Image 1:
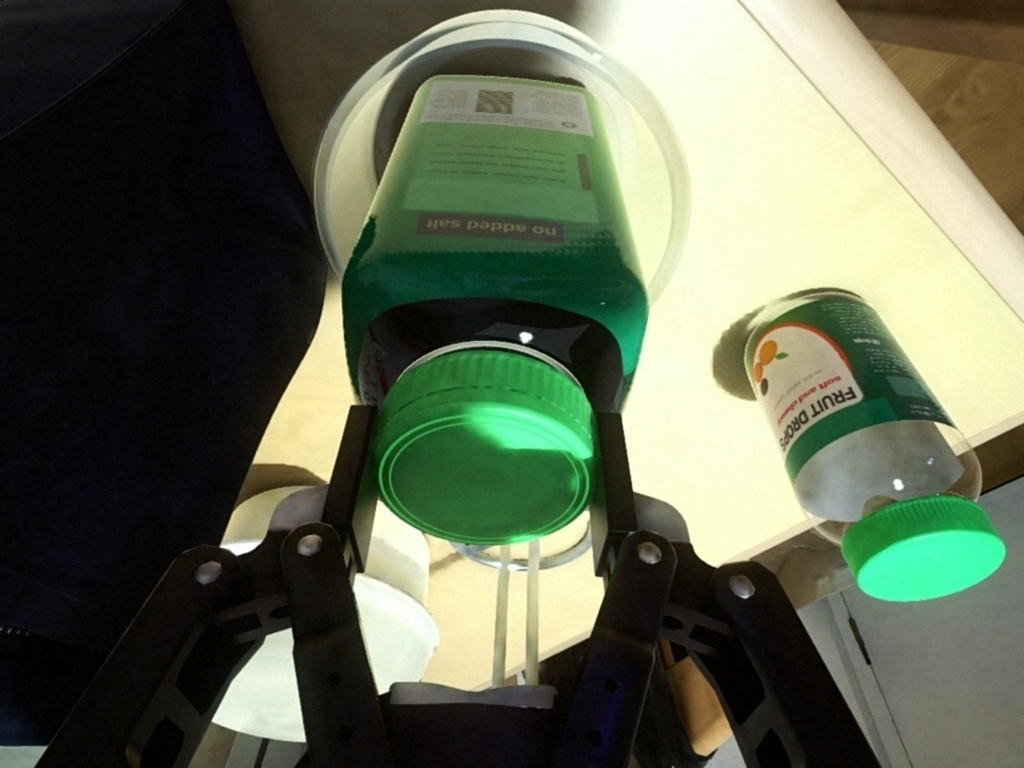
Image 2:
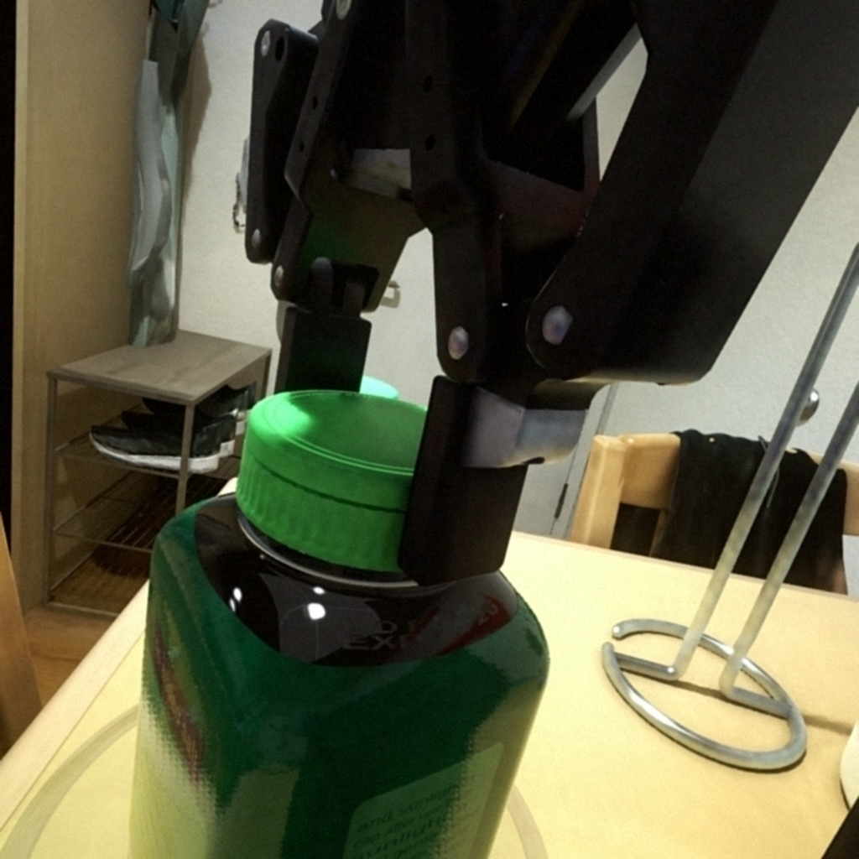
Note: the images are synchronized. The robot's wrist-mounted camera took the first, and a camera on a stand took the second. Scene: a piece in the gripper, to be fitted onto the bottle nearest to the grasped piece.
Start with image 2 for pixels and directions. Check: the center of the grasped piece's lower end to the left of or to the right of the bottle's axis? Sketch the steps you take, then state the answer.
Leading end at (367, 502), bottle at (362, 508)
Gap along the axis ≈ 1.6 mm
Pushed straight on, it lands at (366, 508)
Its miss has a component of 4.0 px to the right
Scale that way ≈ 4.31 px/mm
Offset = 4.0 / 4.31 = 0.9 mm
Final answer: Right

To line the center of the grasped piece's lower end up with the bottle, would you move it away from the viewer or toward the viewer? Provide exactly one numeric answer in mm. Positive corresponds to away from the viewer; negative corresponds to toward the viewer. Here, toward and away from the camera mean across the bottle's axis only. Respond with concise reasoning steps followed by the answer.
Image 2: leading end at (367, 502), bottle at (362, 508)
Image 1: leading end at (487, 431), bottle at (488, 424)
Let g be the gap along the axis, d the offset away from image 2's camera, and s the offset to the right in image 2
s ≈ 0.9 mm
In image 2 it looks 1.7 mm out along the axis: 0.9 g + 0.43 d = 1.7
In image 1 it looks -0.1 mm across the axis (right is positive): 0.83 d - 0.55 s = -0.1
Solving: g = 1.7 mm, d = 0.5 mm
Final answer: -0.5

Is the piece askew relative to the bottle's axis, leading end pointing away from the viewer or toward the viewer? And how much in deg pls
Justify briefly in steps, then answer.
If it were straight, the piece would be seen about 65° from end-on
It's seen about 65° from end-on
Its tail end leans 65 - 65 = 0°
Final answer: 0 degrees
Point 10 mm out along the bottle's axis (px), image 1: (486, 452)
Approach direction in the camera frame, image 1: [0.02, -0.69, 0.73]
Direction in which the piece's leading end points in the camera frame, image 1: [0.02, -0.69, 0.73]
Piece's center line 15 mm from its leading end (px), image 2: (379, 442)
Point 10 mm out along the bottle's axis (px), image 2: (370, 469)
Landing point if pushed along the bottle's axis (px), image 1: (488, 427)
